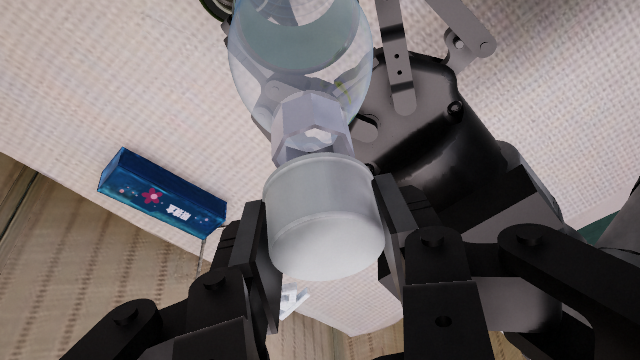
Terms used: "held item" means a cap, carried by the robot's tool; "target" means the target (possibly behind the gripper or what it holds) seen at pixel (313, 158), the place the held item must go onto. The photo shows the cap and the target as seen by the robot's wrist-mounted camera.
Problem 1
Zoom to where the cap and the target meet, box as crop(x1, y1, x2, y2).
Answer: crop(210, 50, 440, 280)
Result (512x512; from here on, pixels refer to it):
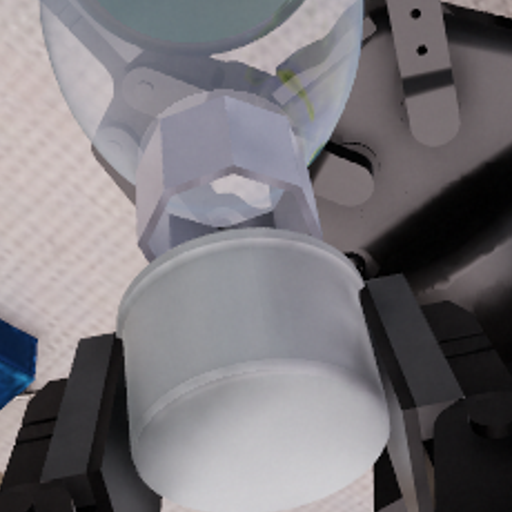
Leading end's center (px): x=242, y=317
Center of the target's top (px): x=231, y=241
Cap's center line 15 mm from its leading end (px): x=256, y=406
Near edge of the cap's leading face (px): x=232, y=227
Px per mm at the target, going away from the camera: 5.2
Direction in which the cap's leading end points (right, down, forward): [-0.12, -0.73, 0.67]
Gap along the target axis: 15.2 mm
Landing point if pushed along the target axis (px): x=233, y=244
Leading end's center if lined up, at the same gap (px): x=239, y=314
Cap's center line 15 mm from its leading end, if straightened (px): x=252, y=401
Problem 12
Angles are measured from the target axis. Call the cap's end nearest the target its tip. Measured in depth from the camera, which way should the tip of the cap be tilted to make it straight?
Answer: Away from the camera
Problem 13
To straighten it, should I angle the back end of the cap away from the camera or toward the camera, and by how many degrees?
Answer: Toward the camera, 5 degrees
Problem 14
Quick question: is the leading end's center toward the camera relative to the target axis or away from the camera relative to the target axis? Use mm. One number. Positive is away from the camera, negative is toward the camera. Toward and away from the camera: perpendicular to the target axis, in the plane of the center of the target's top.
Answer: +0.5
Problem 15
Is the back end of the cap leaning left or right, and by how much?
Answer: Right, 2°
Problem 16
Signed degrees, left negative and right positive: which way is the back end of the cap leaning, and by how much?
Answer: +2°
